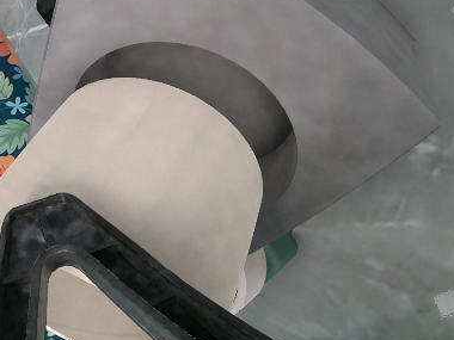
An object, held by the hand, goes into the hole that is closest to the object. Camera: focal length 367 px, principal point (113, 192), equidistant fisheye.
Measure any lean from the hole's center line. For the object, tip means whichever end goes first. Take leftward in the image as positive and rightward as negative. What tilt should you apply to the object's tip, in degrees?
2°

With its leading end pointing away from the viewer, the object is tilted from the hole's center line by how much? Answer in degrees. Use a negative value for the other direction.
0

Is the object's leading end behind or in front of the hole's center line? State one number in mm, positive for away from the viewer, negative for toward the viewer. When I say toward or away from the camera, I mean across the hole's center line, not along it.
10

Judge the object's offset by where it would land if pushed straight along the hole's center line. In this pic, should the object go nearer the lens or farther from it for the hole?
Nearer

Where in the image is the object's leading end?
(151, 174)

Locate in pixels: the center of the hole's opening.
(177, 148)

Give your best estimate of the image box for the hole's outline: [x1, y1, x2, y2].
[71, 42, 297, 221]

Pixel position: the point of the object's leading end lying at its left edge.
(55, 128)

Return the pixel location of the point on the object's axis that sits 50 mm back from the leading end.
(87, 293)

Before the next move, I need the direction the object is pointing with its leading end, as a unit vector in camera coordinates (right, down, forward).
[0.43, -0.72, 0.55]

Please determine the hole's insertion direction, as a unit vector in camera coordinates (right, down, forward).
[0.39, -0.74, 0.55]

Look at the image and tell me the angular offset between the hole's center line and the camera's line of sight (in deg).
46°

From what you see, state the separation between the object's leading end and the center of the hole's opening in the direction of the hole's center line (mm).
7 mm

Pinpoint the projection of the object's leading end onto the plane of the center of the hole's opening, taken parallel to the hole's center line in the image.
(158, 160)
